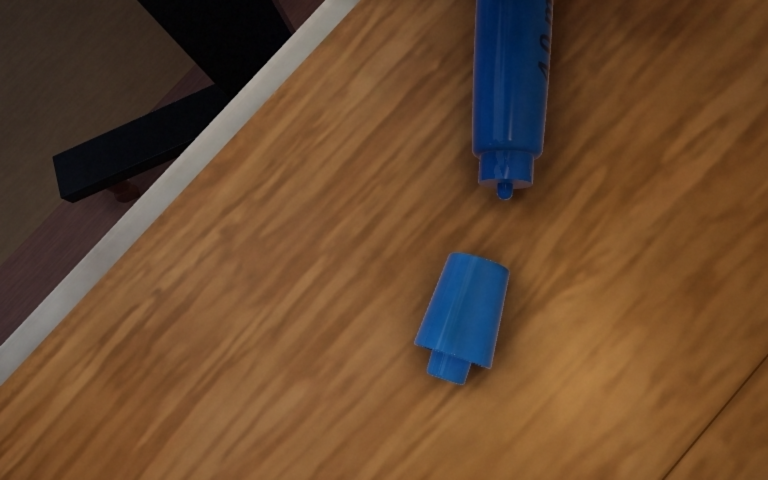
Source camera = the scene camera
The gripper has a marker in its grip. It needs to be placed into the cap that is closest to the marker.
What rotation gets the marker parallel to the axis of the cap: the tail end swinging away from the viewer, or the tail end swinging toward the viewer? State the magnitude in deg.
Away, 7.1 deg
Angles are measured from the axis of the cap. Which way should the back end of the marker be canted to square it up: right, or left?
It should be canted right.
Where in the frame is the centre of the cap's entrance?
(479, 262)
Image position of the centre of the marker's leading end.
(504, 200)
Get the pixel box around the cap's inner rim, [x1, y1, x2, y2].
[452, 253, 506, 272]
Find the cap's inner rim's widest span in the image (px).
57 px
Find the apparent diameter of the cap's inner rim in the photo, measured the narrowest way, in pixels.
10 px
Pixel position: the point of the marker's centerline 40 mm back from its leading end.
(512, 32)
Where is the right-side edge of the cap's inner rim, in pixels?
(507, 270)
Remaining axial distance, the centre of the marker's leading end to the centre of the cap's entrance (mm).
15.4 mm
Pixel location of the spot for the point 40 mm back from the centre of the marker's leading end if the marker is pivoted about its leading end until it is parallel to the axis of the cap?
(549, 47)
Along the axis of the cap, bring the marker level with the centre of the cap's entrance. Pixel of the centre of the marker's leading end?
(485, 263)
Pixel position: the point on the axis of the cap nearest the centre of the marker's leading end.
(497, 200)
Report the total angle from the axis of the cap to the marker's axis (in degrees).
15.1 deg
